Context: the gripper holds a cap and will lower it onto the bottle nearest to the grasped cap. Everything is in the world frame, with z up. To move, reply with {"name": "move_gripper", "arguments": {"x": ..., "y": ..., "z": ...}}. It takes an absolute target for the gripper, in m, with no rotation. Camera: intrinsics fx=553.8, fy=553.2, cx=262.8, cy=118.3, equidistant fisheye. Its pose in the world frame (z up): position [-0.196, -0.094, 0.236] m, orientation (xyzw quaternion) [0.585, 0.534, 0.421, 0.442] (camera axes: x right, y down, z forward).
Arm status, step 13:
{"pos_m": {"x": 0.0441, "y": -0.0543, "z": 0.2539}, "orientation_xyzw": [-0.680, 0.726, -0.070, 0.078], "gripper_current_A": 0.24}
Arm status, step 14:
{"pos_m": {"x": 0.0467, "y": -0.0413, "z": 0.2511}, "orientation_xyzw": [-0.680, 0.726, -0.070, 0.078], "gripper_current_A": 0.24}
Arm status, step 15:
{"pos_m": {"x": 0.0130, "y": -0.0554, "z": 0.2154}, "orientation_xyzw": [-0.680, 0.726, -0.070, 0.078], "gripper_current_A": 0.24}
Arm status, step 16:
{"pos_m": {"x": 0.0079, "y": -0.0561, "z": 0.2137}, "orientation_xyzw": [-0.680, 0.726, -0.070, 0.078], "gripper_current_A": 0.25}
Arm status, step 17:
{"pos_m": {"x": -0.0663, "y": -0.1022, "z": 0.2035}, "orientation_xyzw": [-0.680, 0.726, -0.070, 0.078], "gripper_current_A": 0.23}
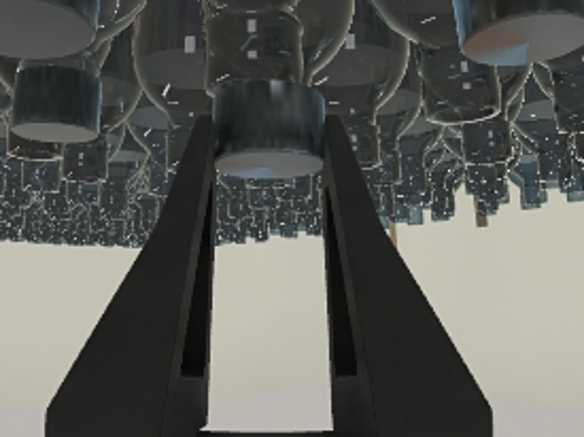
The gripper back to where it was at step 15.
{"name": "move_gripper", "arguments": {"x": 0.0130, "y": -0.0554, "z": 0.2154}}

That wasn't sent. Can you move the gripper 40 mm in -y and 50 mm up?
{"name": "move_gripper", "arguments": {"x": -0.0663, "y": -0.1422, "z": 0.2535}}
